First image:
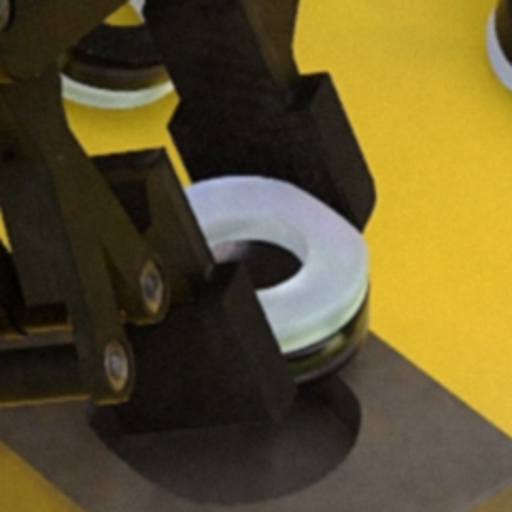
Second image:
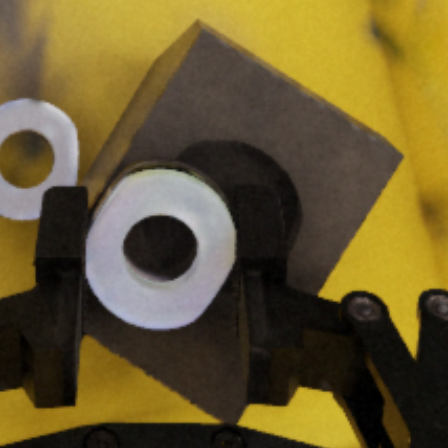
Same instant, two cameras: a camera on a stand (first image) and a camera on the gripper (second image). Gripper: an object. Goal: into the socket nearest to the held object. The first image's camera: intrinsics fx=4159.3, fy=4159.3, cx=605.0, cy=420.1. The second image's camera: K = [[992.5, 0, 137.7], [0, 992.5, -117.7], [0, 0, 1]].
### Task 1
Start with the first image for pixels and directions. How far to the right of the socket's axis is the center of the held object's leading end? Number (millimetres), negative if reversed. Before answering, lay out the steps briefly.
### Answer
Leading end at (247, 319), socket at (223, 409)
Gap along the axis ≈ 3.5 mm
Pushed straight in, it lands at (246, 343)
Its miss has a component of 19.6 px to the right
Scale that way ≈ 8.99 px/mm
Offset = 19.6 / 8.99 = 2.2 mm
So: 2.2
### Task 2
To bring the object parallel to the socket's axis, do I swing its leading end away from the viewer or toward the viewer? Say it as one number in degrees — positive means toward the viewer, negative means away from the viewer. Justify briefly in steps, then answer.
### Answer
Leading end at (247, 319)
10 mm back along its center line: (245, 250)
If it were straight, that would be at (250, 251)
The difference has a component of 0.3 px away from the viewer
At about 5.81 px/mm, that's 0.3 / 5.81 = 0.1 mm
Its tail end leans asin(0.1 / 10) = 1° that way, so its leading end points toward the viewer
So: -1
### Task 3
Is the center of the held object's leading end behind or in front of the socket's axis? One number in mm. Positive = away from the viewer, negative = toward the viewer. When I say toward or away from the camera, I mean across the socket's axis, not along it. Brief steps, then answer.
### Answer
The first image: leading end at (247, 319), socket at (223, 409)
The second image: leading end at (159, 231), socket at (221, 221)
Let g be the gap along the axis, d the offset away from the first image's camera, and s the offset to the right in the first image
s ≈ 2.2 mm
In the first image it looks 10.2 mm out along the axis: 0.74 g + 0.67 d = 10.2
In the second image it looks -11.4 mm across the axis (right is positive): -1.0 d - 0.04 s = -11.4
Solving: g = 3.5 mm, d = 11.3 mm
So: 11.3
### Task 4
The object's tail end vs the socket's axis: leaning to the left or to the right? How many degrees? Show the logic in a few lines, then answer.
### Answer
Leading end at (247, 319)
10 mm back along its center line: (245, 250)
If it were straight, that would be at (250, 251)
The difference has a component of 5.0 px to the left
At about 9.08 px/mm, that's 5.0 / 9.08 = 0.6 mm
Its tail end leans asin(0.6 / 10) = 3° that way, so its leading end points to the right
So: left, 3°
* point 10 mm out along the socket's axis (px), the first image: (226, 341)
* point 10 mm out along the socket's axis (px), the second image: (225, 239)
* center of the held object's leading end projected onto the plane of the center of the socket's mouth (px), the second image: (159, 225)
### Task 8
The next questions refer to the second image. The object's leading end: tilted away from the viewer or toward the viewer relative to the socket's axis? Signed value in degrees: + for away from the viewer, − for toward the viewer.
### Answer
-3
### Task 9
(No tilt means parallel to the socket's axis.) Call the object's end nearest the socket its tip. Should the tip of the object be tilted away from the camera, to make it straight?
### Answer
Yes
